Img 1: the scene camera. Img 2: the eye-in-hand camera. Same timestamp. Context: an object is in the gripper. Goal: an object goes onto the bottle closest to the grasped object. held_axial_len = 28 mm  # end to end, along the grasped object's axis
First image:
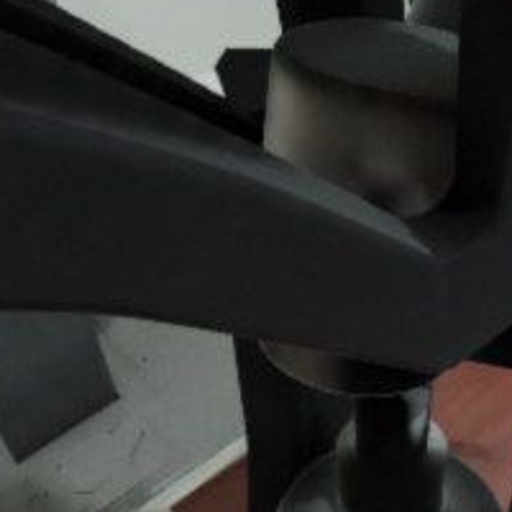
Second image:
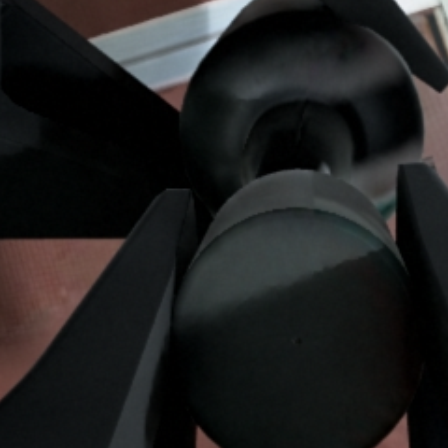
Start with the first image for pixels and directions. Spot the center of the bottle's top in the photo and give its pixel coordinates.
(392, 379)
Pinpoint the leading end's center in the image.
(357, 326)
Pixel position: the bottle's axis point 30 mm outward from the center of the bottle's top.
(395, 133)
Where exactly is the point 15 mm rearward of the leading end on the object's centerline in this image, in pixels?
(379, 194)
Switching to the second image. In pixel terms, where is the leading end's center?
(299, 269)
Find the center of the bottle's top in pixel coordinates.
(291, 196)
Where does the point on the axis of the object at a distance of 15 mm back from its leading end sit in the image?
(298, 303)
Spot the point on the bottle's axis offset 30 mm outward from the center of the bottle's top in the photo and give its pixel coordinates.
(272, 295)
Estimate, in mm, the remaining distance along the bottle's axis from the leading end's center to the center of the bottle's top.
10.5 mm
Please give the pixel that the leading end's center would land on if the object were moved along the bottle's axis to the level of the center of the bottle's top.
(303, 237)
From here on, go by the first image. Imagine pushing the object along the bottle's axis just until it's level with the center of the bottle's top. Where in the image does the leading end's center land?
(360, 400)
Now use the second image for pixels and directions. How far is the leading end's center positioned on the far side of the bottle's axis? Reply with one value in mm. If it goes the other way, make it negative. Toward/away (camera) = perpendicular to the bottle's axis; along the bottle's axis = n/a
+4.4
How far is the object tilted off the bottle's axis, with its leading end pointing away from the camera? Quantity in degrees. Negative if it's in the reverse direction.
+9
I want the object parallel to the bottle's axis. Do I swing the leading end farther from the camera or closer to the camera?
Closer
